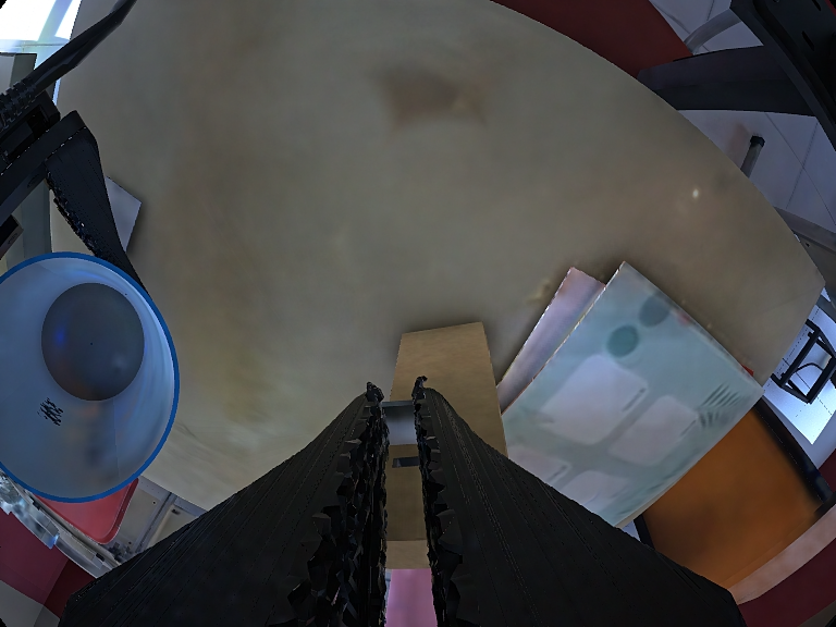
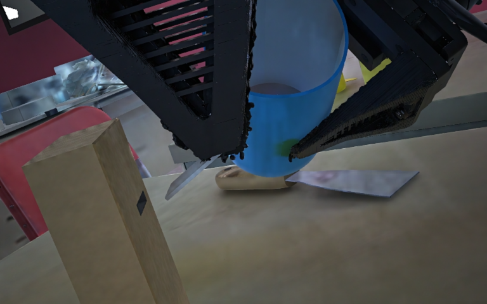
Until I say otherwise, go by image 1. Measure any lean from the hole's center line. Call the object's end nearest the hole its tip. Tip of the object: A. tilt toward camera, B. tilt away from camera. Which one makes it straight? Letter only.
A
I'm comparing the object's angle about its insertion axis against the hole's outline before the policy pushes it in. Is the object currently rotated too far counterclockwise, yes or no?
Yes.
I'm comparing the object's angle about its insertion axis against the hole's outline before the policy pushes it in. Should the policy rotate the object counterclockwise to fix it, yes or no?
No.
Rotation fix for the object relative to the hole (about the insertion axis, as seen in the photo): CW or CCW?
CW
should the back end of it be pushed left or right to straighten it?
left
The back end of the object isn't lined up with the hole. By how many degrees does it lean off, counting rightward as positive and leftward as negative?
+3°
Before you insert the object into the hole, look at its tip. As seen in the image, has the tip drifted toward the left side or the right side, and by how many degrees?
The left side, 3 degrees
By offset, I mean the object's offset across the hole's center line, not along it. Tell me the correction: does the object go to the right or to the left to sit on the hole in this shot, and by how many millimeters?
To the right, 1.5 millimeters
